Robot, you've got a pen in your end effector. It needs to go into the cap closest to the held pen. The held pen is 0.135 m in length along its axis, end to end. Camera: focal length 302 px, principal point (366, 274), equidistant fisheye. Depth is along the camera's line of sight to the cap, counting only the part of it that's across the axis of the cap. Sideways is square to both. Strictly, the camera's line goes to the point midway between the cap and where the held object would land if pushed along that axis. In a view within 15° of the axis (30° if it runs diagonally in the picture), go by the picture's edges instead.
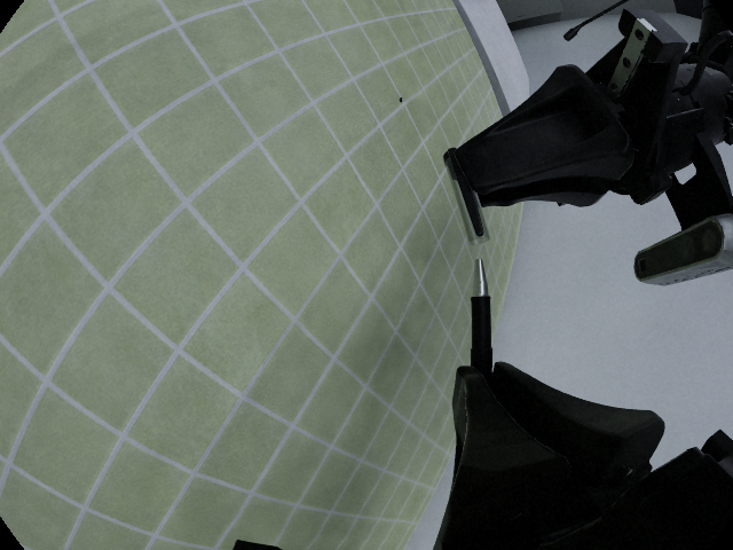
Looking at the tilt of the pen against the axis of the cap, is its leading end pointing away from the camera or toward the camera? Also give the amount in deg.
Toward, 3°
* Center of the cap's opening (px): (479, 241)
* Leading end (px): (478, 259)
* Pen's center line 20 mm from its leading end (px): (480, 307)
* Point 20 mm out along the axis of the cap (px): (492, 288)
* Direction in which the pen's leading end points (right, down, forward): [-0.02, -0.99, 0.10]
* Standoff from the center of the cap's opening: 6.9 mm
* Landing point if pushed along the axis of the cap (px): (474, 243)
